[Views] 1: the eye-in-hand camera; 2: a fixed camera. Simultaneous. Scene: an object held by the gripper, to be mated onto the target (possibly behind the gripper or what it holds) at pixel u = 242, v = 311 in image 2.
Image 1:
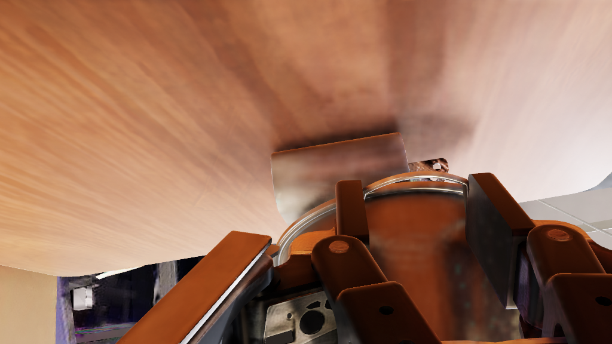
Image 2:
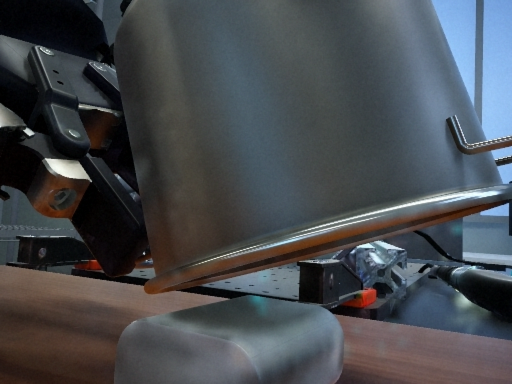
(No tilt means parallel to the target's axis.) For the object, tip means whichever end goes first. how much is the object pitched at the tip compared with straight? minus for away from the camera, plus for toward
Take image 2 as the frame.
+6°

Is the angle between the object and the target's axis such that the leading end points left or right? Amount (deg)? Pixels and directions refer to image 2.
Right, 18 deg

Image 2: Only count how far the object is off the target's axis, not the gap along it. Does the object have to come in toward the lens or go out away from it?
in

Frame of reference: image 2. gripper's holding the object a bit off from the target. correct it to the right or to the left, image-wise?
to the left

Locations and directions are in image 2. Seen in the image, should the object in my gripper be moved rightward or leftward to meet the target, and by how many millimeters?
Leftward, 20.8 mm
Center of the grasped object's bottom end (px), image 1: [397, 254]
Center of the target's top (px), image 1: [346, 211]
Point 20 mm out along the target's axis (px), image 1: [354, 265]
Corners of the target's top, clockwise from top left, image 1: [276, 212], [412, 191], [408, 211], [288, 229]
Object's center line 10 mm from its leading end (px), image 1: [401, 277]
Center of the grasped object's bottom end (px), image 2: [324, 251]
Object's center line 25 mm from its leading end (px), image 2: [300, 166]
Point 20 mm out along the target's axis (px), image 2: [246, 233]
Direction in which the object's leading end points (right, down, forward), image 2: [0.24, 0.95, -0.20]
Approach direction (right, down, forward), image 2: [-0.06, 1.00, -0.08]
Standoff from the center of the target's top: 16.0 mm
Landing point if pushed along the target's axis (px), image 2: [321, 310]
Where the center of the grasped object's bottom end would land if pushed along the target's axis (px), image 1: [390, 214]
